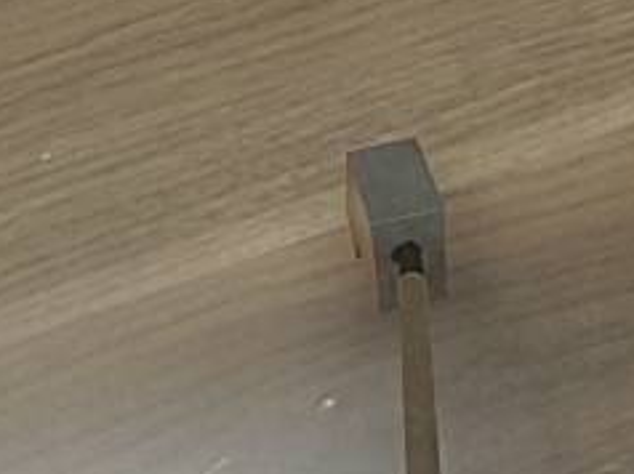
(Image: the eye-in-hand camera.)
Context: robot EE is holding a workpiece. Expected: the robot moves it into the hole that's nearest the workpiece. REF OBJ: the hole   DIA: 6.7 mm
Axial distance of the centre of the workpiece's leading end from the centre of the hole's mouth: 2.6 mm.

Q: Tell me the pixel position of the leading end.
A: (409, 242)

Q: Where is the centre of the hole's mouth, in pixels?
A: (406, 253)

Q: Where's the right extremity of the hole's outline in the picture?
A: (420, 248)

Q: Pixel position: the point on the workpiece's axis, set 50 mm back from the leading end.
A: (418, 407)

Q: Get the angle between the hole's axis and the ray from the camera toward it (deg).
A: 50°

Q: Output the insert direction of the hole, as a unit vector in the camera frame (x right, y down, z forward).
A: [-0.23, -0.69, 0.69]

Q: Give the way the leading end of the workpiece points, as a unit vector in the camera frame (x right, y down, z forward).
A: [0.00, -0.57, 0.82]

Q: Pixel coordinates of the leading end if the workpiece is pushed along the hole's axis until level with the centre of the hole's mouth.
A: (406, 233)

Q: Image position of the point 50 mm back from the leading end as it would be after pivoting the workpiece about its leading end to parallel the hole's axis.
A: (476, 430)

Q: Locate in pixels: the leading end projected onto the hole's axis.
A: (409, 261)

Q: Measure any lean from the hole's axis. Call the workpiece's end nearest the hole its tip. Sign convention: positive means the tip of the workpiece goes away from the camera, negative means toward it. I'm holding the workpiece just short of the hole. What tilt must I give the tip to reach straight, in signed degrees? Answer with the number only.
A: -13

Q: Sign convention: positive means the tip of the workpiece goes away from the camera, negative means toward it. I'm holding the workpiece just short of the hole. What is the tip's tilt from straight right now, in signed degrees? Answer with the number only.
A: 13

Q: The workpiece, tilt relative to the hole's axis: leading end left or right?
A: right

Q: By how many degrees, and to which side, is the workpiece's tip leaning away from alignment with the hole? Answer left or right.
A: 10 degrees, right

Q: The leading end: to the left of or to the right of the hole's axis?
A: right

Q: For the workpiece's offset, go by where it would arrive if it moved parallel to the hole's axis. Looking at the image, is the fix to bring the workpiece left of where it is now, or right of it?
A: The fix is to bring it left.

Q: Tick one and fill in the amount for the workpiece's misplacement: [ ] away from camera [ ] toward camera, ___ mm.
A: Toward camera, 6.3 mm

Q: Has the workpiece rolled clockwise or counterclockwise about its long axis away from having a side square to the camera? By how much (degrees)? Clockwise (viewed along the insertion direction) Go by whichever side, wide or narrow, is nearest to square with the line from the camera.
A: Can't tell exactly from this view: probably between 10° clockwise and 27° counterclockwise. A closer look or another angle would help.
